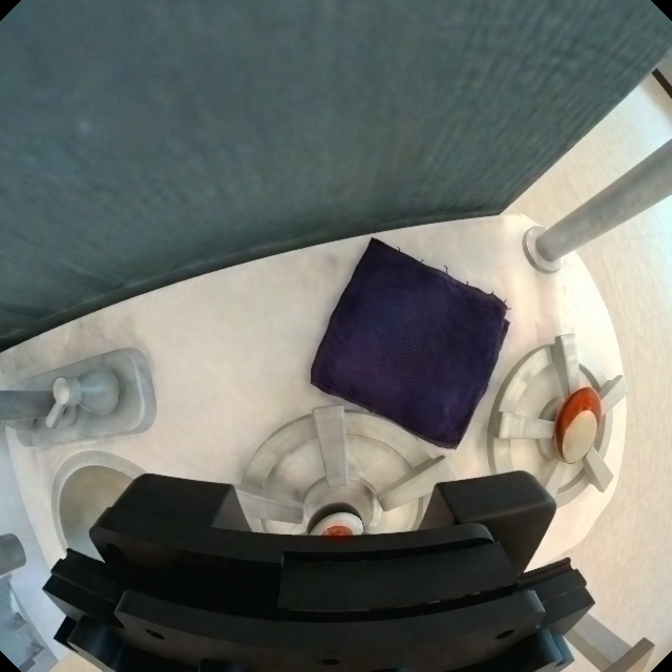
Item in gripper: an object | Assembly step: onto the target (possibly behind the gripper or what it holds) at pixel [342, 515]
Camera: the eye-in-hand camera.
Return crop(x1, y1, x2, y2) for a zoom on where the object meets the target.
crop(250, 460, 380, 590)
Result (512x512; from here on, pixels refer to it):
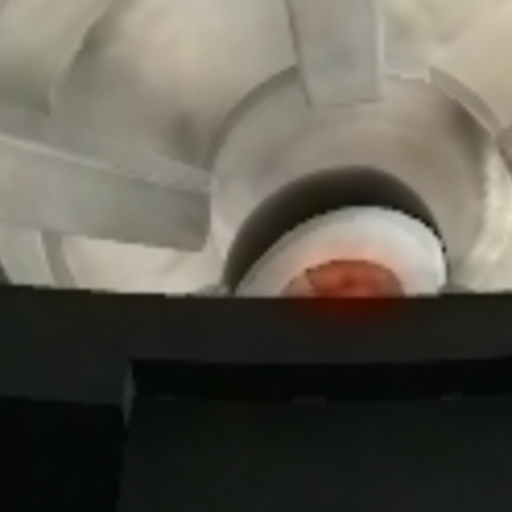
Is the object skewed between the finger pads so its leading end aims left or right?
Left
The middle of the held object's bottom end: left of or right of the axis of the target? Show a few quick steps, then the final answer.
Leading end at (327, 268), target at (362, 220)
Gap along the axis ≈ 17.0 mm
Pushed straight on, it lands at (324, 221)
Its miss has a component of 37.9 px left
Scale that way ≈ 6.51 px/mm
Offset = 37.9 / 6.51 = 5.8 mm
So: Left
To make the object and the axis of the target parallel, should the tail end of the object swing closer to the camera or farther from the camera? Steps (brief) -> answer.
If it were straight, the object would be seen about 27° from end-on
It's seen about 18° from end-on
Its tail end leans 27 - 18 = 9° closer to the camera, so its leading end points farther from the camera
So: Farther
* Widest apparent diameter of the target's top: 229 px
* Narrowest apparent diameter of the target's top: 196 px
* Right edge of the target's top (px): (477, 207)
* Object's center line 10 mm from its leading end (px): (334, 289)
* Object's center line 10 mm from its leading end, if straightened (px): (329, 300)
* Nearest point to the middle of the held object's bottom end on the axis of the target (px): (369, 268)
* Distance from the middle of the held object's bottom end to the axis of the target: 5.8 mm
